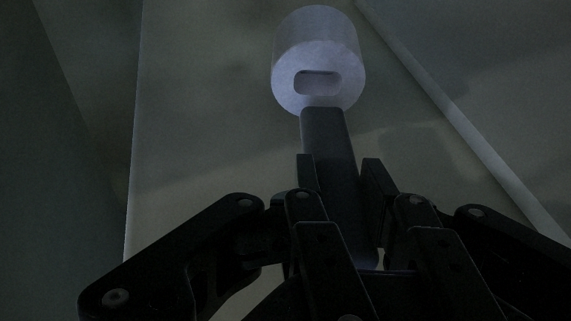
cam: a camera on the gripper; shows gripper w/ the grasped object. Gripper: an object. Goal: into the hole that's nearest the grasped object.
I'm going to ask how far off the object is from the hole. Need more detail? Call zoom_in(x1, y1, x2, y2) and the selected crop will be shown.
zoom_in(200, 40, 450, 290)
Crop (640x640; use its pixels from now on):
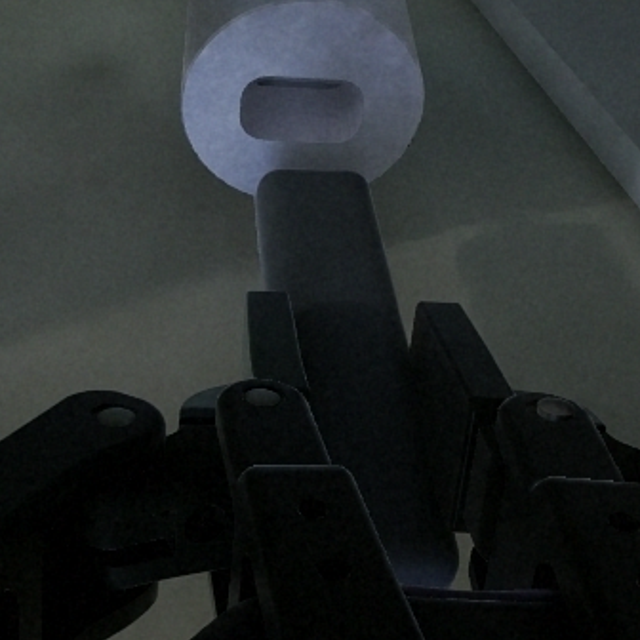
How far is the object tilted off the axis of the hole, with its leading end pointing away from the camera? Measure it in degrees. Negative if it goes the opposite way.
1
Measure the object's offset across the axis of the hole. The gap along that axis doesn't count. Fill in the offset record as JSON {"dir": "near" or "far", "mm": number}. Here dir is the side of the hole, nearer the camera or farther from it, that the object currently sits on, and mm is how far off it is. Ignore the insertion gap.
{"dir": "far", "mm": 12.2}
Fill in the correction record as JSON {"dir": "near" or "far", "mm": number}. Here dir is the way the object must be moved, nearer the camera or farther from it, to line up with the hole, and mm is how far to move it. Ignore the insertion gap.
{"dir": "near", "mm": 12.2}
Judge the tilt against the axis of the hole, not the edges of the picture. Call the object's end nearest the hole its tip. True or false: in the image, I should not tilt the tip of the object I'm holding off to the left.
True
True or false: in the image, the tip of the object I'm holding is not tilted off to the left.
False
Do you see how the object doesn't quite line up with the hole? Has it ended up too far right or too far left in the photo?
It's ended up too far right.
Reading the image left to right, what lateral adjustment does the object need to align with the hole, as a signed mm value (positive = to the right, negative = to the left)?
-0.7 mm
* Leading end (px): [309, 186]
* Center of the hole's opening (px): [301, 110]
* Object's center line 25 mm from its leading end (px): [323, 264]
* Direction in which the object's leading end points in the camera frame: [-0.04, -0.70, 0.71]
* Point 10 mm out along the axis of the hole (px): [303, 139]
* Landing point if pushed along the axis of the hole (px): [307, 156]
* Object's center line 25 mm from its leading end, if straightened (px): [315, 267]
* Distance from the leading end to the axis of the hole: 12.2 mm
